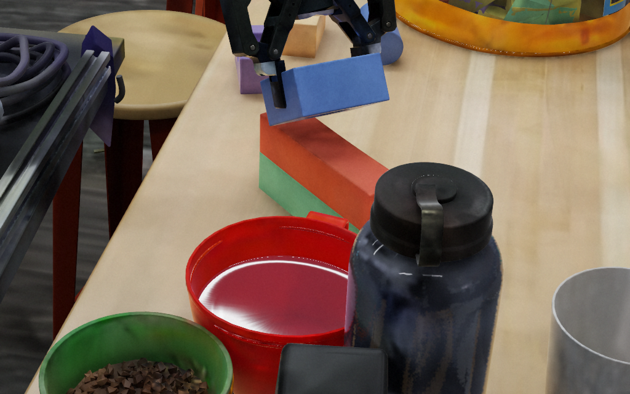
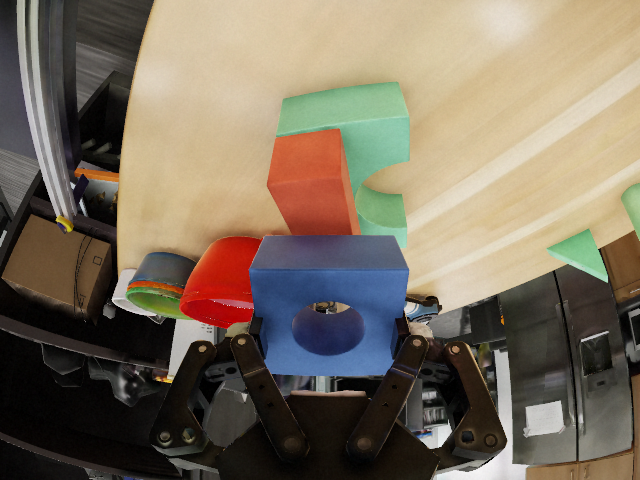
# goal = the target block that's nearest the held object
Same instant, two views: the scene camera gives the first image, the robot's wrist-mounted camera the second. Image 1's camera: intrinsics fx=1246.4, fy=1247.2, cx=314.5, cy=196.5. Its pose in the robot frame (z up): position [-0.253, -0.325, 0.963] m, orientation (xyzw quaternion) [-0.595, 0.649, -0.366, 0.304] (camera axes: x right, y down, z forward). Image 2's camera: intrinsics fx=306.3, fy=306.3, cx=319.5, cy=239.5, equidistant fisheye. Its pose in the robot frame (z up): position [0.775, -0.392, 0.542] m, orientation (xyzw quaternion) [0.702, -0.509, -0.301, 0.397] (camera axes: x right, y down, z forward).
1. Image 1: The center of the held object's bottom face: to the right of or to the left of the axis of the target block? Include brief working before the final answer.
Leading end at [328, 113], target block at [330, 146]
Gap along the axis ≈ 27.7 mm
Pushed straight on, it lands at [326, 143]
Its miss has a component of 3.6 px left
Scale that way ≈ 1.24 px/mm
Offset = 3.6 / 1.24 = 2.9 mm
So: Left

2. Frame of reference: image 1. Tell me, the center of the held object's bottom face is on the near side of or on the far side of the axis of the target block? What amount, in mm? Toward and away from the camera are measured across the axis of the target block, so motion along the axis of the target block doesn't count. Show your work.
Image 1: leading end at [328, 113], target block at [330, 146]
Image 2: leading end at [329, 289], target block at [330, 254]
Let g be the gap along the axis, d the offset away from image 1's camera, and s the offset to the right in image 1
s ≈ -2.9 mm
In image 1 it looks 26.1 mm out along the axis: 0.86 g + 0.51 d = 26.1
In image 2 it looks 22.1 mm out along the axis: 0.89 g - 0.41 d + 0.21 s = 22.1
Solving: g = 27.6 mm, d = 4.6 mm
So: 4.6 mm to the far side

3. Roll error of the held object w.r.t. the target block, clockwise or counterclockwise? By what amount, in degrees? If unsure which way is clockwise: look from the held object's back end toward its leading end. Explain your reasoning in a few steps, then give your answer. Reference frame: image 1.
Across its leading end, its midline runs from [285, 122] to [370, 105]
Matched to the target block, that would run from [289, 121] to [366, 106]
So it's rolled about 11° clockwise
So: 11° clockwise

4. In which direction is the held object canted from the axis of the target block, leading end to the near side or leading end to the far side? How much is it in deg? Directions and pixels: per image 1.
31° to the near side

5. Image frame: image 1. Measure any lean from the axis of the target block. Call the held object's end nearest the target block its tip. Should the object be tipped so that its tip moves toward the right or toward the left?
Its tip should move toward the left.

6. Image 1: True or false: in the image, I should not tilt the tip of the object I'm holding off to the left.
False
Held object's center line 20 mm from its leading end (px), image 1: [323, 88]
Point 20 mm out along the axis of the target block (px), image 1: [331, 124]
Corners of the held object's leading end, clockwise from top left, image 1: [268, 126], [303, 117], [391, 99], [351, 110]
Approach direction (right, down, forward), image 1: [-0.04, 0.84, 0.55]
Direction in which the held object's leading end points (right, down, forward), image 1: [0.20, 0.98, 0.04]
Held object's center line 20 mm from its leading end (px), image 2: [329, 310]
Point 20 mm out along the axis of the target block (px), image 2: [330, 281]
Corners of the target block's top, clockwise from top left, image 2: [263, 187], [340, 177], [367, 291], [325, 293]
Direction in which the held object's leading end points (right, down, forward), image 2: [0.03, -0.43, 0.90]
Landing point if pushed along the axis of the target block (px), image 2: [329, 250]

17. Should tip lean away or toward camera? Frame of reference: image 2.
toward

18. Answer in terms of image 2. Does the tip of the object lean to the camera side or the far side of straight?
It leans to the far side, by 34°.
